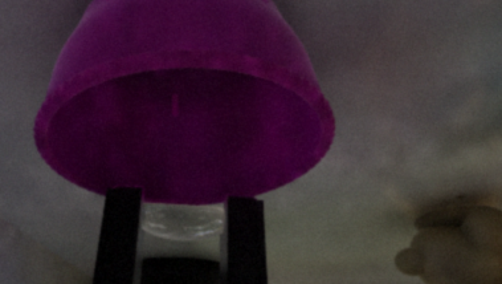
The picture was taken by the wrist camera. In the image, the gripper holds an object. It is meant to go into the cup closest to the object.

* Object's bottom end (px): [182, 204]
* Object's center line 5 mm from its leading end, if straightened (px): [183, 226]

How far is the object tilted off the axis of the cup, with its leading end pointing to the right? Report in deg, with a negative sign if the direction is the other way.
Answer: 4

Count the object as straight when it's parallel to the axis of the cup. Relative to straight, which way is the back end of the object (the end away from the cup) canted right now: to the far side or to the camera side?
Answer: Far side

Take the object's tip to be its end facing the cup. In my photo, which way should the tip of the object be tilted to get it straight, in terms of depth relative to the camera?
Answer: Away from the camera
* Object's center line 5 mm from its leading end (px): [181, 228]
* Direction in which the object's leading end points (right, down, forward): [0.06, -0.97, 0.25]
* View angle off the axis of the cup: 62°
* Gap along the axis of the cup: 5.0 mm
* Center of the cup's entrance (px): [183, 151]

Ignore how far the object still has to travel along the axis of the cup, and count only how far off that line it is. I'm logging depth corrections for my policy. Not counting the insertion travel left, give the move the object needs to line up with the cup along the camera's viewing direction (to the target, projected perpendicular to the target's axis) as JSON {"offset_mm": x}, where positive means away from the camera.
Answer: {"offset_mm": -15.4}

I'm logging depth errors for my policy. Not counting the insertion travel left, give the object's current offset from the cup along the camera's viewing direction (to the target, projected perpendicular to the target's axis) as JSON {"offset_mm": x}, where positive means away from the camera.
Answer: {"offset_mm": 15.4}
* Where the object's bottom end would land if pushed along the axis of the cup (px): [182, 183]
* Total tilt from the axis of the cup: 22°
